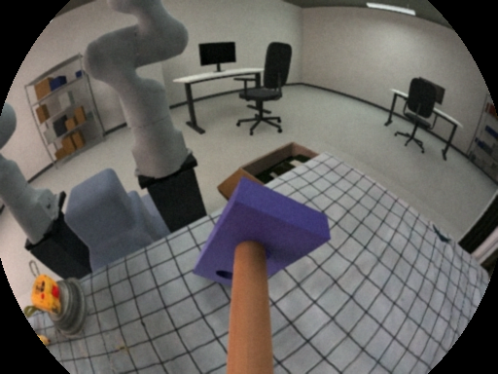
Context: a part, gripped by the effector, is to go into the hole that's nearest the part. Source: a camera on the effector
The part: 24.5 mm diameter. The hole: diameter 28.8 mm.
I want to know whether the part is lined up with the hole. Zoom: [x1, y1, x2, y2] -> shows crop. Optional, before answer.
[140, 160, 330, 350]
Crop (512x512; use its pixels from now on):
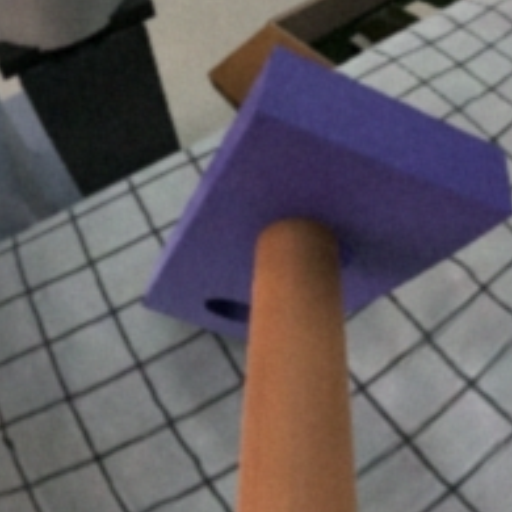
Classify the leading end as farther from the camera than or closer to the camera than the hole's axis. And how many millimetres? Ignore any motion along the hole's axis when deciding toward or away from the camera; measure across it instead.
11.0 mm closer
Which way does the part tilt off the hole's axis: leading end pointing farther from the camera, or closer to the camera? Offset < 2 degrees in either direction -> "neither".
Farther
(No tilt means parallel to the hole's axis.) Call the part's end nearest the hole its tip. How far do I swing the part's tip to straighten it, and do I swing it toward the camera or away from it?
14°, toward the camera
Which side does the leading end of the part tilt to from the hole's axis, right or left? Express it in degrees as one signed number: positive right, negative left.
-8
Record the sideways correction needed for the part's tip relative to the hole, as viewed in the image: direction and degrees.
Right, 8°
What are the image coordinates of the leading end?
(297, 244)
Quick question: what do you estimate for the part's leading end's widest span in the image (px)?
82
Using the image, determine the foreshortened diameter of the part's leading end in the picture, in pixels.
52
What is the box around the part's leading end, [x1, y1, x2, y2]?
[256, 216, 338, 268]
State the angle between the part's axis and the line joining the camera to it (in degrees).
49
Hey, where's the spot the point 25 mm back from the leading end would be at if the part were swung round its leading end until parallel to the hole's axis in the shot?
(283, 320)
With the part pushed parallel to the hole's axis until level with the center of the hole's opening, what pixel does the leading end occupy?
(299, 234)
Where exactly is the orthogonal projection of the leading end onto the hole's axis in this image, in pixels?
(308, 261)
